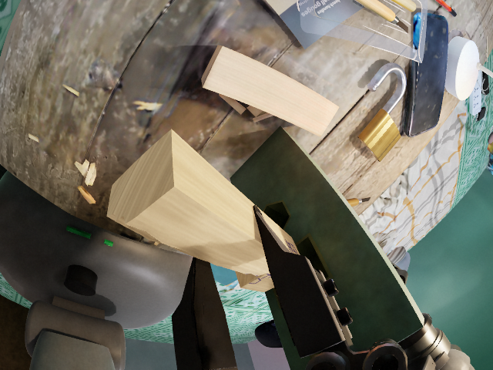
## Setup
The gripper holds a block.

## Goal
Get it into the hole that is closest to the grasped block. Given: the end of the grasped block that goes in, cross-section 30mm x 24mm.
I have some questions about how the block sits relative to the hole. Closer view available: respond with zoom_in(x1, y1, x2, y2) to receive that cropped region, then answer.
zoom_in(90, 100, 360, 370)
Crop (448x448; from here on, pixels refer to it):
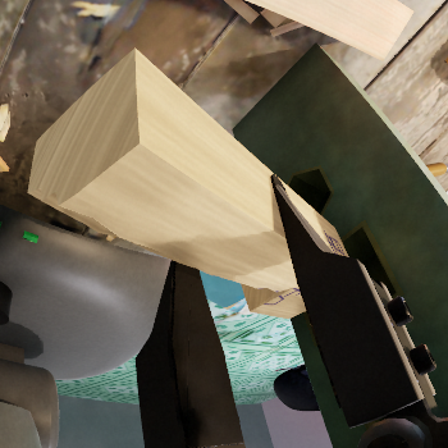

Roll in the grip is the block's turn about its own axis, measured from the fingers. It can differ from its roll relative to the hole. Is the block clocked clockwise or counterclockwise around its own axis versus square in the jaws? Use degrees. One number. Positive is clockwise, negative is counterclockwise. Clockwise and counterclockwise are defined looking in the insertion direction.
0

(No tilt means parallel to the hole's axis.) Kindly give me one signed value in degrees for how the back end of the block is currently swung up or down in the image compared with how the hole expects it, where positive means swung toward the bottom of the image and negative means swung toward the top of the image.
-4°

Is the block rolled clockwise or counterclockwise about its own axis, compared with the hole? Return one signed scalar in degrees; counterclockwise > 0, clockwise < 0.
-1

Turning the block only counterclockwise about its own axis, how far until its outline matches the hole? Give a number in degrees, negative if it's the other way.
1

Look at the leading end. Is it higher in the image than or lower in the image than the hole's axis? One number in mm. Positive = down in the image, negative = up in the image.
-1.5

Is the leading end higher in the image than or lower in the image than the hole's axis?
Higher

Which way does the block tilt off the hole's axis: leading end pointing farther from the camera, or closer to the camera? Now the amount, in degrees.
Farther, 15 degrees

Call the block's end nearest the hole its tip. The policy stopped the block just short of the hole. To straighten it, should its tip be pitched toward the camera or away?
Its tip should be pitched toward the camera.

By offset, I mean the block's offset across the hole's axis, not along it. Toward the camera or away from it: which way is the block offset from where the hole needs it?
Away

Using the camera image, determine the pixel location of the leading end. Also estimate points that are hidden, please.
[312, 273]

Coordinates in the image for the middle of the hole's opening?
[340, 284]

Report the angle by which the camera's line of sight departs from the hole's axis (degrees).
34 degrees

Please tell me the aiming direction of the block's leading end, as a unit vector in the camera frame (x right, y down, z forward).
[0.50, 0.49, 0.72]

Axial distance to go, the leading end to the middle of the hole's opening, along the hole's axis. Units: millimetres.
6.4 mm

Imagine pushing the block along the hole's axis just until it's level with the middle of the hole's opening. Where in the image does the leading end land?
[322, 276]

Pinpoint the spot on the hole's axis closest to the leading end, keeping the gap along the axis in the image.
[331, 282]
